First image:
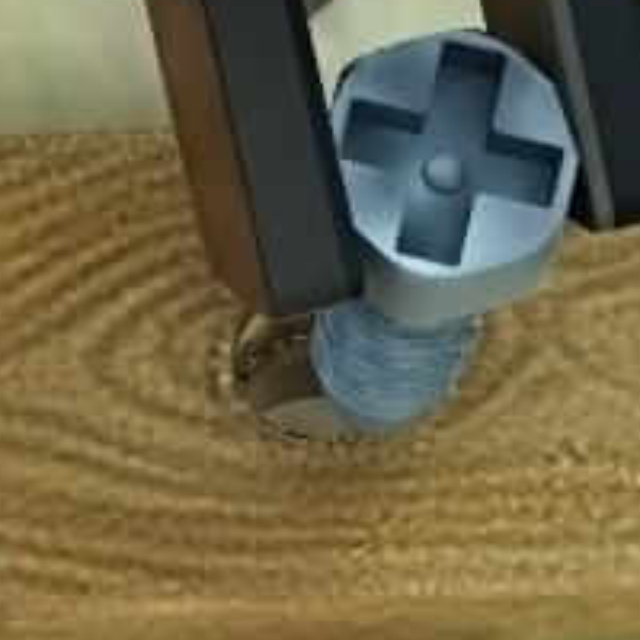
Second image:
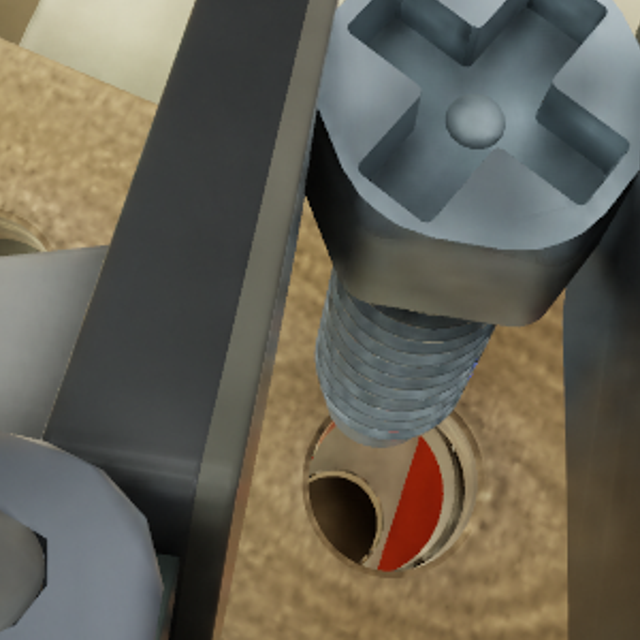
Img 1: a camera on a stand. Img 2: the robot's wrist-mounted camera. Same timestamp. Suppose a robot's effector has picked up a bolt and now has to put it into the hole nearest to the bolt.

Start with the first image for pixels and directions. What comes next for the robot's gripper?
Tilt the bolt's back end 3.2° left and 9.6° to the far side, pivoting on its leading end. Move the bolt 4.4 mm left and 4.2 mm to the far side. Then slide it straight in.

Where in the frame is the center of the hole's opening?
(320, 354)

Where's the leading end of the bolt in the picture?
(378, 382)

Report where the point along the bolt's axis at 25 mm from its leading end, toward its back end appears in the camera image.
(411, 277)

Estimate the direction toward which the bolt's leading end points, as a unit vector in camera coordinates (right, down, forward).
[-0.06, 0.24, 0.97]

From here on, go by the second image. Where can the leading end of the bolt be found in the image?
(379, 394)

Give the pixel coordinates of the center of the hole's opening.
(393, 480)

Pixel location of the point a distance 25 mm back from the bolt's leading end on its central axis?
(420, 279)

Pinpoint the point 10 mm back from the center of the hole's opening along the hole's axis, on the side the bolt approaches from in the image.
(403, 470)

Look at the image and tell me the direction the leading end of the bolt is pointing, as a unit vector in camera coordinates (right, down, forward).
[-0.15, 0.52, 0.84]

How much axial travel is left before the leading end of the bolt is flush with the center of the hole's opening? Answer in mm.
4.6 mm

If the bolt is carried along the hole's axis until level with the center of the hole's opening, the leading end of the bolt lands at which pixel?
(375, 401)

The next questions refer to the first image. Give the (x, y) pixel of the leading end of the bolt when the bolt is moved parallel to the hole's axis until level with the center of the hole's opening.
(374, 411)
